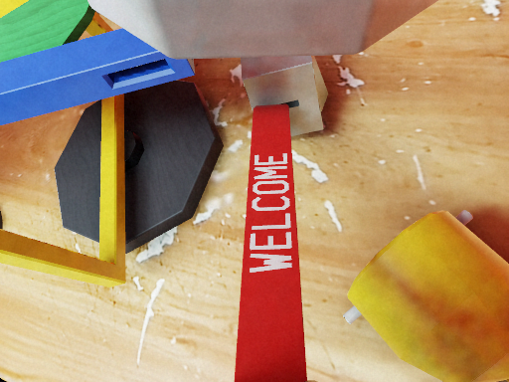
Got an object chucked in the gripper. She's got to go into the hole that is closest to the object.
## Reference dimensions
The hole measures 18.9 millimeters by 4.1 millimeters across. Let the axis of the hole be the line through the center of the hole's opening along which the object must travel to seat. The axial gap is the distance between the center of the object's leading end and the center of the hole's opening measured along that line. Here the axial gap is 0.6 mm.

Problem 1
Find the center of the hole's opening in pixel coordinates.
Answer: (281, 106)
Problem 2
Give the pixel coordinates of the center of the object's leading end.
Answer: (271, 105)
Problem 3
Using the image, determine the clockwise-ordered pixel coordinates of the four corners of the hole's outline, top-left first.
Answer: (262, 108), (298, 99), (299, 105), (264, 113)
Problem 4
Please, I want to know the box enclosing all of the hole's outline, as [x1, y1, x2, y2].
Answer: [262, 99, 299, 113]
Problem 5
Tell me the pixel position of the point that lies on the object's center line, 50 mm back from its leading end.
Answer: (271, 163)
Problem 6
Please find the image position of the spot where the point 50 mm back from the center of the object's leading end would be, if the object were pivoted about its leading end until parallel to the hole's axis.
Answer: (280, 180)
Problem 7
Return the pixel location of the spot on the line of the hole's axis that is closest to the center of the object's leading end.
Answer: (281, 107)
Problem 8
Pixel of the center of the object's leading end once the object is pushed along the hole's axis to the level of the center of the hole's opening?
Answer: (271, 105)
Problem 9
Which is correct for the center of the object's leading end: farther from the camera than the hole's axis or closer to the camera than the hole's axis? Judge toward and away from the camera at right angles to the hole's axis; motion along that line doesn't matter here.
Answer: closer
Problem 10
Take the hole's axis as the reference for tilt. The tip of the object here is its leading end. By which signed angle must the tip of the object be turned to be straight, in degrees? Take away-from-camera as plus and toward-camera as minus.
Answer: -12°
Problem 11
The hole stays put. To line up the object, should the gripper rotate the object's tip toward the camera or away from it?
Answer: Rotate the tip 12° toward the camera.
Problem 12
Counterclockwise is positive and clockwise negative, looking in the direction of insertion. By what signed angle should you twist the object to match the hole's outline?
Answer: +9°
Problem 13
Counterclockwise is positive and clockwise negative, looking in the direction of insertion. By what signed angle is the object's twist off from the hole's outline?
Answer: -9°
